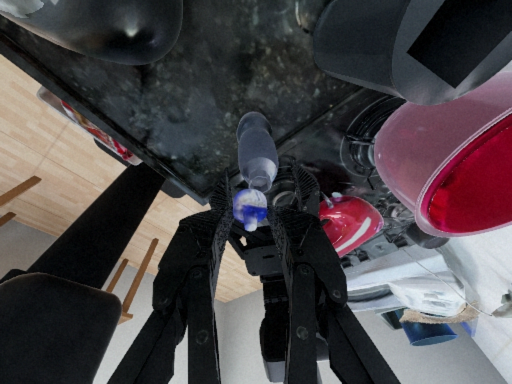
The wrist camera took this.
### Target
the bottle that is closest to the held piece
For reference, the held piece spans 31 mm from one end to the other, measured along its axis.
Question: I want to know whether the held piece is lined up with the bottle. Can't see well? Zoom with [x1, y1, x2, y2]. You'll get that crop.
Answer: [210, 150, 310, 250]
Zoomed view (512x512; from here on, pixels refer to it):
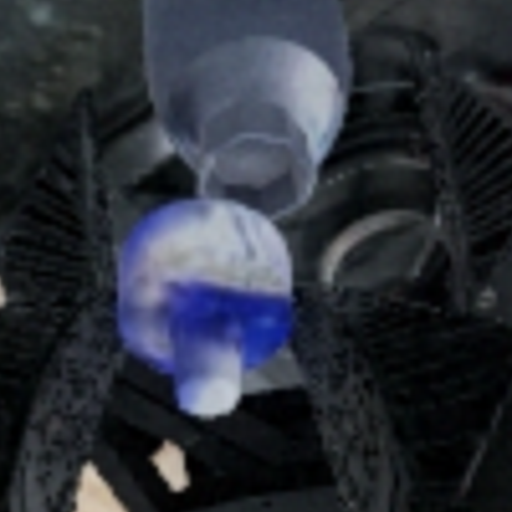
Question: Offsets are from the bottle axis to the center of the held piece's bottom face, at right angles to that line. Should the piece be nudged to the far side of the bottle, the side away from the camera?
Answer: Yes
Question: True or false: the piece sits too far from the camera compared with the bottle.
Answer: False
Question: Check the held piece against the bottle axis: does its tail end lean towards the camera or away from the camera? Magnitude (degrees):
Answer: towards, 1°
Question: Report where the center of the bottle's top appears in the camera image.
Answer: [255, 180]
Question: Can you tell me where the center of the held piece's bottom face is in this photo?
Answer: [204, 263]
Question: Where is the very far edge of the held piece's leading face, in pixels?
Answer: [211, 323]
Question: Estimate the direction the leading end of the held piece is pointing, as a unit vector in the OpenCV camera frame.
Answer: [-0.04, -0.61, 0.79]
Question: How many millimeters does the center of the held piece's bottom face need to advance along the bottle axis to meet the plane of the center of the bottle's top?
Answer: 30.1 mm
